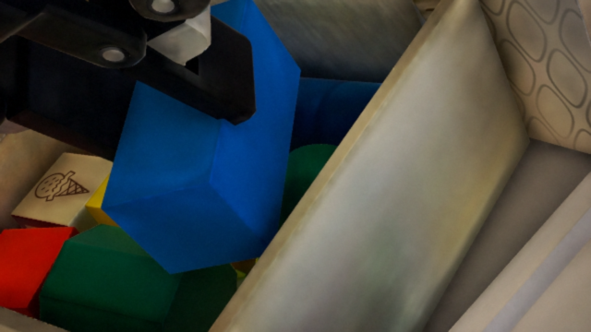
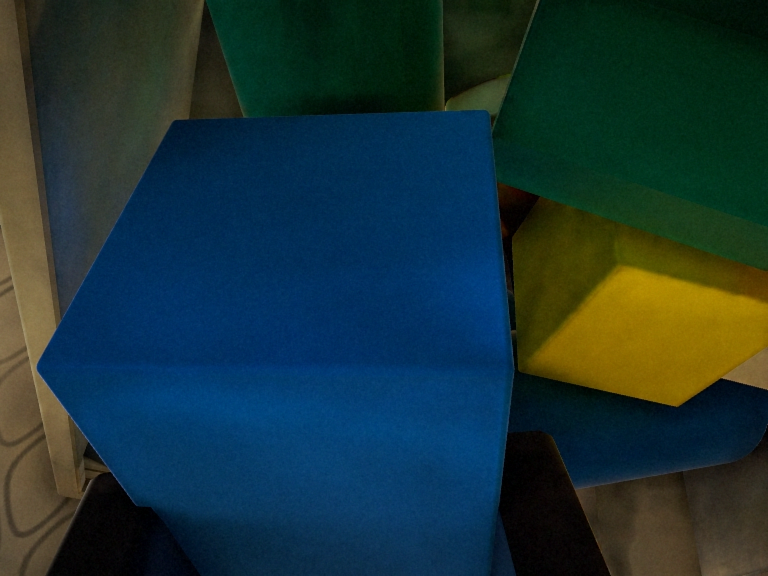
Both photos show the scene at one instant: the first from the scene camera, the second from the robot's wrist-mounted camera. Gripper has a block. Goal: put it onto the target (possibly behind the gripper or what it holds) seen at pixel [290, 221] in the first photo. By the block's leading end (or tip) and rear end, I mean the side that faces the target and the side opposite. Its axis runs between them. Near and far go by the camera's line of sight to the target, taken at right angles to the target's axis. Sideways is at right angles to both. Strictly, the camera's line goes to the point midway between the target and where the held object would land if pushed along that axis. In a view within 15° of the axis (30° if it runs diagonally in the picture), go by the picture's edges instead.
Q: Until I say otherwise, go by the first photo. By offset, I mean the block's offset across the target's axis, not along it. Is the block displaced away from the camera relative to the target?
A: Yes
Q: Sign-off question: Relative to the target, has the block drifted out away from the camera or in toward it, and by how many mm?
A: Out away from the camera, 4.0 mm
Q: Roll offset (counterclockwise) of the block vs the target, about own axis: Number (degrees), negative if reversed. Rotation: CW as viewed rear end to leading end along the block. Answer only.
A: -1
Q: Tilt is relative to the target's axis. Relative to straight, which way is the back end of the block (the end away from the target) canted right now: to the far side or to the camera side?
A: Camera side
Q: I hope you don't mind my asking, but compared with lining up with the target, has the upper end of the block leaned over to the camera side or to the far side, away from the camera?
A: Camera side
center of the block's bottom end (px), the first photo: (238, 167)
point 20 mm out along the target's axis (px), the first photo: (257, 169)
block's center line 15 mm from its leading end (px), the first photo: (208, 131)
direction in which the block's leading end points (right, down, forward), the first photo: [0.45, 0.59, 0.67]
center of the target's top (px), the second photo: (336, 199)
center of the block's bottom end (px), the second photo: (359, 327)
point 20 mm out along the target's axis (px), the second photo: (315, 316)
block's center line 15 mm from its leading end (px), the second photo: (346, 434)
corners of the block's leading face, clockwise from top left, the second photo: (171, 117), (490, 106), (473, 455), (286, 452)
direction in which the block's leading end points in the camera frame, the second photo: [0.06, -0.71, 0.70]
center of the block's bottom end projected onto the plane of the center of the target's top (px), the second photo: (375, 206)
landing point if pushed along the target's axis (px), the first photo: (273, 220)
